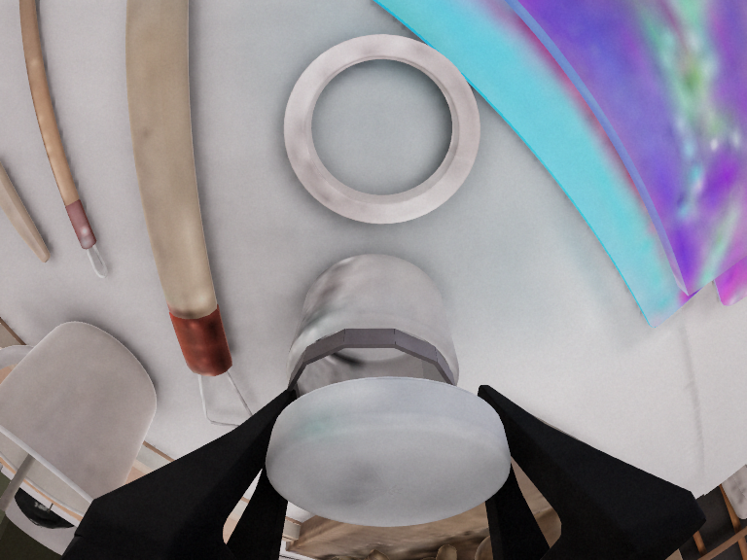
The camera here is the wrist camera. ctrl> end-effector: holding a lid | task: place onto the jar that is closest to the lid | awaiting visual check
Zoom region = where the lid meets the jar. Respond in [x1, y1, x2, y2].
[170, 140, 590, 560]
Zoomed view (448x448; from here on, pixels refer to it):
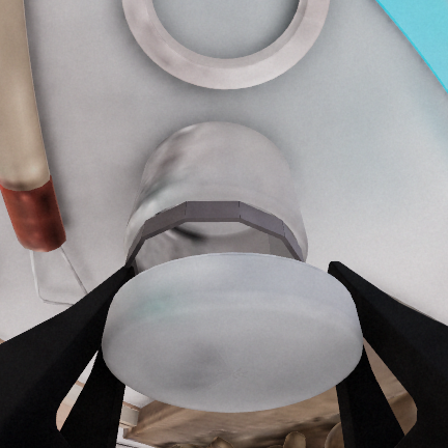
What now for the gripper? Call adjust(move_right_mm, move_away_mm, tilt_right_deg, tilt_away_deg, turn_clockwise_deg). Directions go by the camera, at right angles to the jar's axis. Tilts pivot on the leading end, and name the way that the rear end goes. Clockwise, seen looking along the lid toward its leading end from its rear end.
adjust(-4.9, 7.5, 0, -1, 0)
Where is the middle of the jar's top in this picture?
[214, 283]
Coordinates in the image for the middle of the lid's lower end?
[232, 334]
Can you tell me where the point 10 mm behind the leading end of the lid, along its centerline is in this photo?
[232, 370]
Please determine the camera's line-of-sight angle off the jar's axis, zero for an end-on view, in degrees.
51
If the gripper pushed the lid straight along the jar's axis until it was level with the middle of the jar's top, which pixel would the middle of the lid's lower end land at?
[231, 267]
